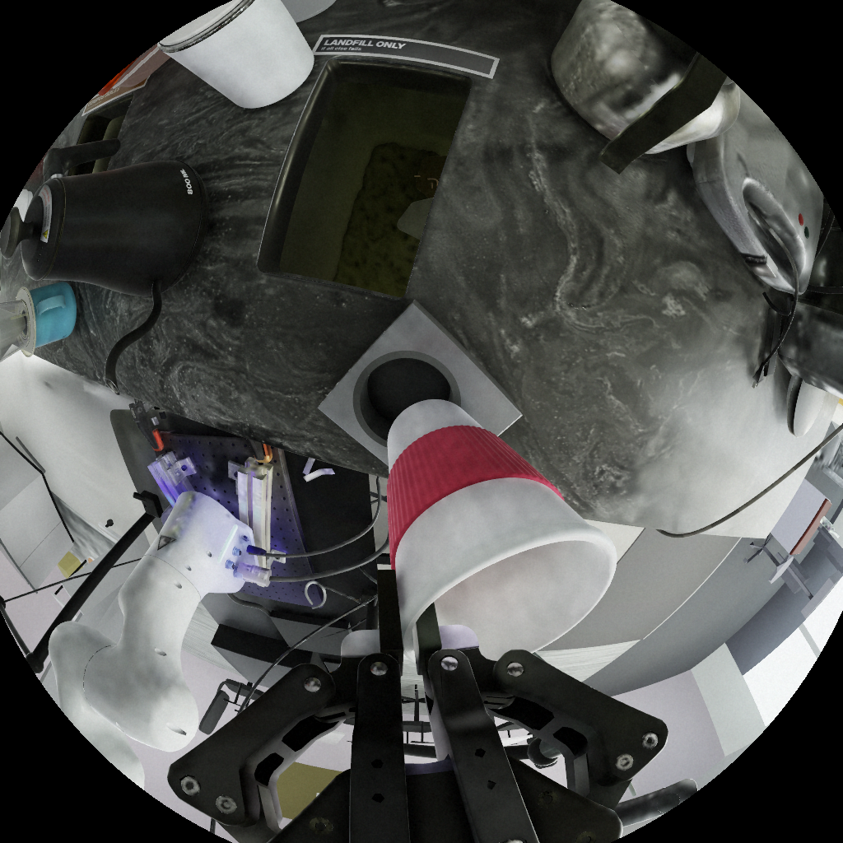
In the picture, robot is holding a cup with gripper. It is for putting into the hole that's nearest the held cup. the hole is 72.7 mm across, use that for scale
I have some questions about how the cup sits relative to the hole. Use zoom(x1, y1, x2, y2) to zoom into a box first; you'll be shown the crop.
zoom(220, 310, 610, 700)
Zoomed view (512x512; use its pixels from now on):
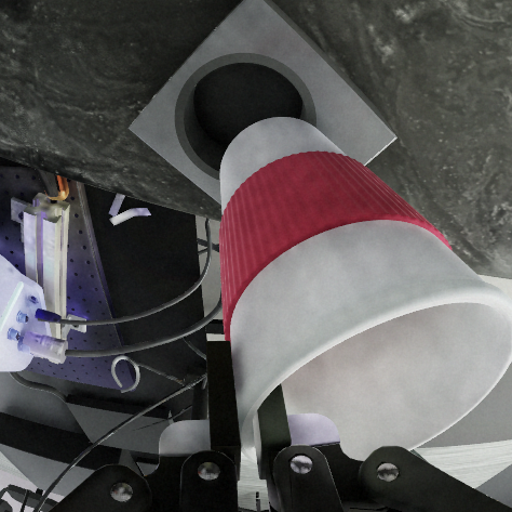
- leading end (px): (277, 171)
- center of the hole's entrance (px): (244, 123)
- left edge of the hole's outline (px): (183, 120)
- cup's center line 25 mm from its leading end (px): (287, 191)
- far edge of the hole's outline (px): (243, 177)
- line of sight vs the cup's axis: 28°
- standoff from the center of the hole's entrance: 11.3 mm
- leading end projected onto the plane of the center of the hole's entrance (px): (277, 162)
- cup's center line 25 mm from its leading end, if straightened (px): (278, 193)

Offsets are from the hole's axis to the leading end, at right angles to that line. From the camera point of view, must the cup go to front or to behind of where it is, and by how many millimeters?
To front, 24.9 mm

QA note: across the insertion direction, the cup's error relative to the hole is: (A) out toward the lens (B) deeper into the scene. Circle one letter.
B

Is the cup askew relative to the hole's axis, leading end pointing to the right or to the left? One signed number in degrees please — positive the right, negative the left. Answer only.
-11

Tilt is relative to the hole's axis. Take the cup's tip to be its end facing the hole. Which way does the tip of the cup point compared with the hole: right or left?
Left

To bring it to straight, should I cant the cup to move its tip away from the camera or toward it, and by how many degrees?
Tip toward the camera, 3°

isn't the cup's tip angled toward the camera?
no
